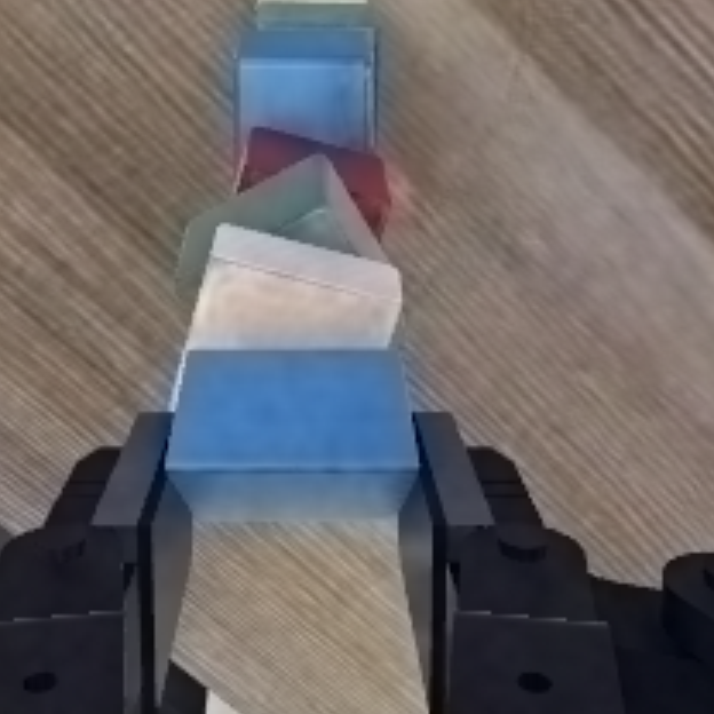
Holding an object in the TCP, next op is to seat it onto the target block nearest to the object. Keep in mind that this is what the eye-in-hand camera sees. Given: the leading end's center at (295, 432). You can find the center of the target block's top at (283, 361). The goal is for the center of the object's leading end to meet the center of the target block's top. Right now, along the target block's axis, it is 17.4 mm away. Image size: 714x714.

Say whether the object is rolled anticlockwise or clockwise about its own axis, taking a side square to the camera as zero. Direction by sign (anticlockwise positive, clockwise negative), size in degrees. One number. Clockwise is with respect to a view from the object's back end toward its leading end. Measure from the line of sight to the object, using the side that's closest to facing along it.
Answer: 1
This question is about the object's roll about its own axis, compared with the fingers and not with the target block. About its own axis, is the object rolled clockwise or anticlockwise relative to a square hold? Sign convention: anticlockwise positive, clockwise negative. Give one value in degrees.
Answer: 0
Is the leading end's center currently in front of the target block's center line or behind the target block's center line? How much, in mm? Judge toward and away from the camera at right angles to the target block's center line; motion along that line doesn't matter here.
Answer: Behind, 2.1 mm
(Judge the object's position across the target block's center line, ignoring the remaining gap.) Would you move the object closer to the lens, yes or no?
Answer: Yes
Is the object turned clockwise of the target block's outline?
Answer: No.
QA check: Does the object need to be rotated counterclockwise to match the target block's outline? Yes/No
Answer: No
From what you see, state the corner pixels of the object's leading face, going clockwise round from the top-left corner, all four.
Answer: (187, 343), (401, 343), (396, 515), (195, 516)
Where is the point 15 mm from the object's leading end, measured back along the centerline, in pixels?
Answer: (294, 495)
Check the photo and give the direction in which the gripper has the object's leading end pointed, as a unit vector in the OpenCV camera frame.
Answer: [0.01, -0.34, 0.94]
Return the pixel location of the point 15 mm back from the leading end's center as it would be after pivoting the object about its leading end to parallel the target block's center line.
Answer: (294, 493)
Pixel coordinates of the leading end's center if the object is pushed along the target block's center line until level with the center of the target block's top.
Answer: (296, 373)
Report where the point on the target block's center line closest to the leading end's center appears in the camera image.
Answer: (281, 418)
